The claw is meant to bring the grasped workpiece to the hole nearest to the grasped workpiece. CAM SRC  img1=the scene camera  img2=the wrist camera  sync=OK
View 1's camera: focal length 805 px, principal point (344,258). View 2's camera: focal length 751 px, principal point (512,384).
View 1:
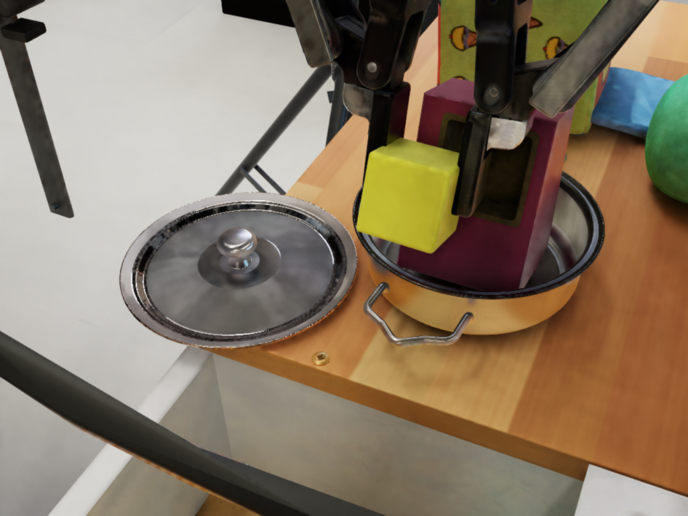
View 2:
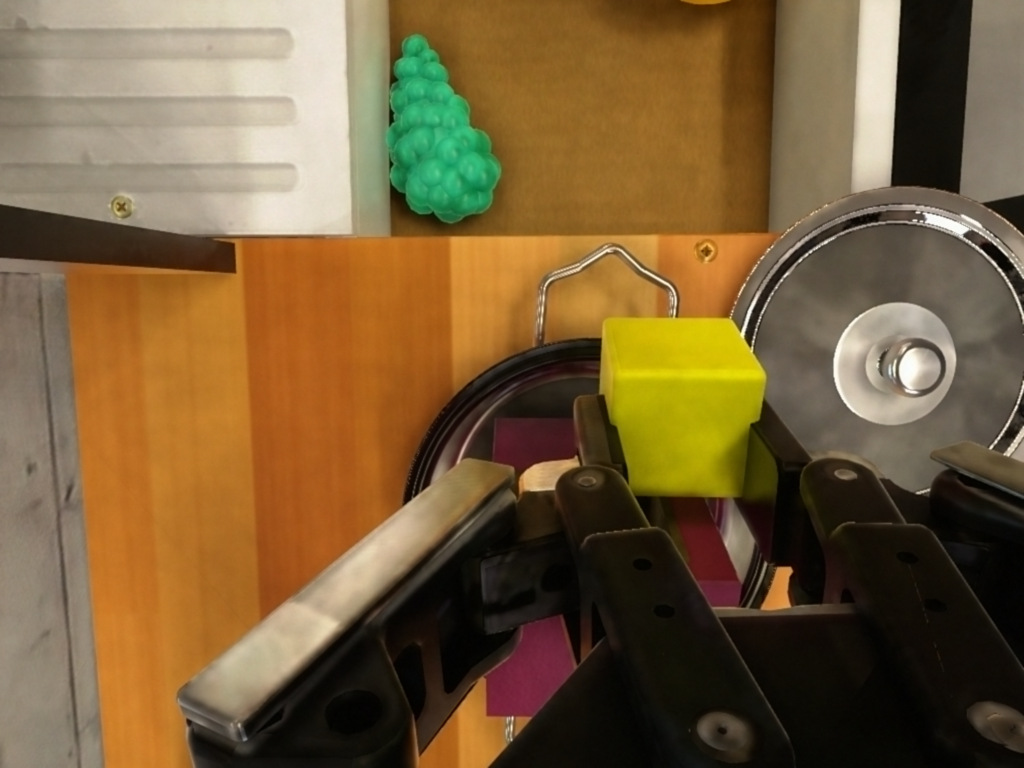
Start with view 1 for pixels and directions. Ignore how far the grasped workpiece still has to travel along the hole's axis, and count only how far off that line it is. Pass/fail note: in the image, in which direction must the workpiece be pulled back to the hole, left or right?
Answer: Right

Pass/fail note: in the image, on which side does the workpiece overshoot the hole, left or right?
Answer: Left

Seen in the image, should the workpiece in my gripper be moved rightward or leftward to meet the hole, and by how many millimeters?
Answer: Rightward, 17.7 mm

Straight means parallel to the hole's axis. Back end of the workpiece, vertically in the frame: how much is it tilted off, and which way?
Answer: 3°, up

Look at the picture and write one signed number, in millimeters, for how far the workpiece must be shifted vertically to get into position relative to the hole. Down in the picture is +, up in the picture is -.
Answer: -4.9 mm

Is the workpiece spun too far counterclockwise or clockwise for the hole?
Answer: Clockwise

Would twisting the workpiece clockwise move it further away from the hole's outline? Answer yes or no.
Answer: Yes
